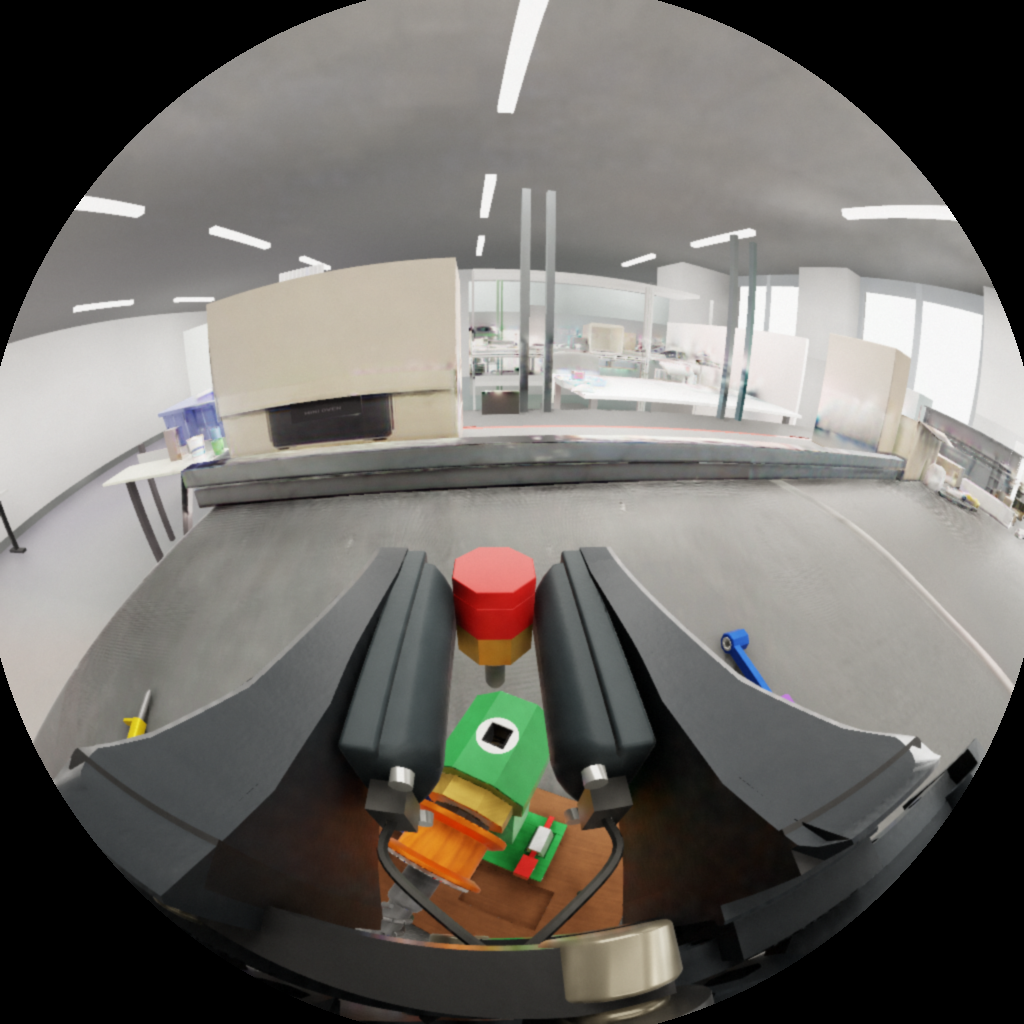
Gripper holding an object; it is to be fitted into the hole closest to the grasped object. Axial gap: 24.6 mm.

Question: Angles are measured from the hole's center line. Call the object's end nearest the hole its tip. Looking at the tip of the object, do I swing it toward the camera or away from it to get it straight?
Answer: Away
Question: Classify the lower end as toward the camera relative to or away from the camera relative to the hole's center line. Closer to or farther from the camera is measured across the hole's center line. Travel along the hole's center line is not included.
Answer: away
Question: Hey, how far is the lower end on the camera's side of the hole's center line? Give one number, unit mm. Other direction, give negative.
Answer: -2.9
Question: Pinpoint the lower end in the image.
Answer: (495, 683)
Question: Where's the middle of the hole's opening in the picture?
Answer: (497, 735)
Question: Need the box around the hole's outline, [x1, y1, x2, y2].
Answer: [482, 723, 512, 747]
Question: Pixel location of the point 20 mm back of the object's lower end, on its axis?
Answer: (494, 629)
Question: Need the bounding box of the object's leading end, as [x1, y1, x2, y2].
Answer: [486, 677, 504, 690]
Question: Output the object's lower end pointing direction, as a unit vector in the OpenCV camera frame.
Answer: [-0.02, 0.90, 0.43]
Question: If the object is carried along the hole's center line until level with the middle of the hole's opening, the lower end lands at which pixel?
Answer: (497, 727)
